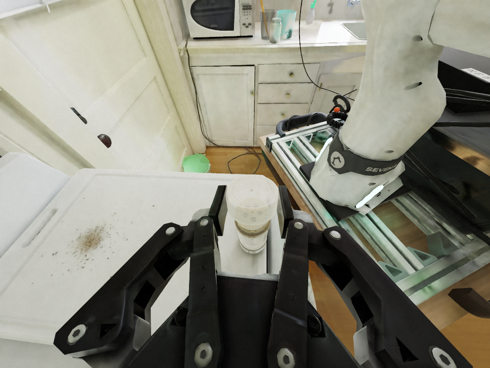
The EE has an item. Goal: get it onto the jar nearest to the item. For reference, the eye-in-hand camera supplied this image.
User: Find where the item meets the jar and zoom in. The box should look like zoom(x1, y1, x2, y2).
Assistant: zoom(190, 160, 320, 290)
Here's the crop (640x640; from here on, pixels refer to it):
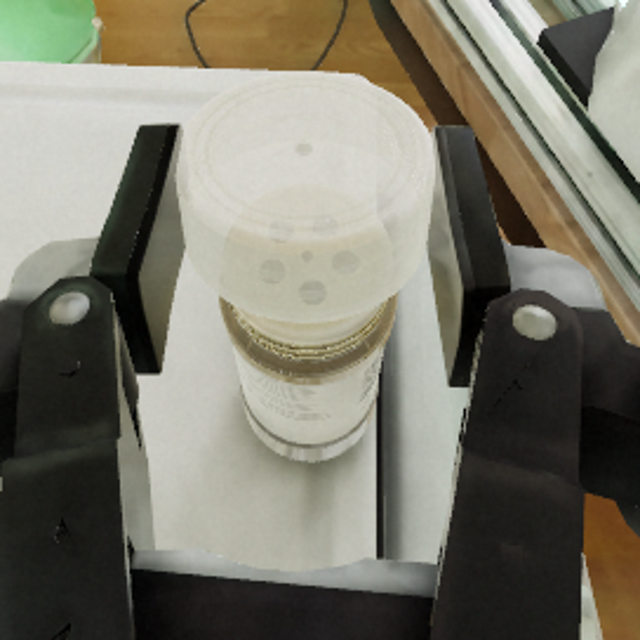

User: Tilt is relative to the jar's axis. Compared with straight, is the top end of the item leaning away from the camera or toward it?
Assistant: Away

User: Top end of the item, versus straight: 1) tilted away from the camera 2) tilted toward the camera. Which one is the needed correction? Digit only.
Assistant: 2

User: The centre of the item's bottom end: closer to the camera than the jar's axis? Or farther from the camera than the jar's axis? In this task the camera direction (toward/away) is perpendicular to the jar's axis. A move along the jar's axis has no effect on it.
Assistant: closer

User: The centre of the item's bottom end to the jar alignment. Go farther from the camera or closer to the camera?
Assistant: farther

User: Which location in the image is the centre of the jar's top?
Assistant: x=307, y=255

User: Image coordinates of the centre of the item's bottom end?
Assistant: x=304, y=221

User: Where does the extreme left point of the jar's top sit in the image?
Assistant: x=221, y=256

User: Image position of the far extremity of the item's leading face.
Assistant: x=303, y=140

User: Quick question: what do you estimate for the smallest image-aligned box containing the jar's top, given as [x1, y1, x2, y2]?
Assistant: [222, 181, 393, 338]

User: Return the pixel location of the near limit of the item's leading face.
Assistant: x=306, y=323

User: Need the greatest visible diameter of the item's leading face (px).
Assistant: 244

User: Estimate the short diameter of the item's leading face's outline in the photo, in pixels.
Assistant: 182

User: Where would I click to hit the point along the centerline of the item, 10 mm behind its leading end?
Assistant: x=304, y=181

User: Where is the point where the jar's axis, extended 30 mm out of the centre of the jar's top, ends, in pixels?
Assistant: x=306, y=187

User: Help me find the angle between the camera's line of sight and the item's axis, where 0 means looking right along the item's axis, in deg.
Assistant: 42

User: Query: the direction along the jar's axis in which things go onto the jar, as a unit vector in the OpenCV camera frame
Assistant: [0.04, 0.59, 0.81]

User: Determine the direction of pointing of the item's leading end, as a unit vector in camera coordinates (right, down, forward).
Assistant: [0.04, 0.76, 0.64]

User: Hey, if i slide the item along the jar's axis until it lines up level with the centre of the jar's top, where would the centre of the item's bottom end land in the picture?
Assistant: x=306, y=305
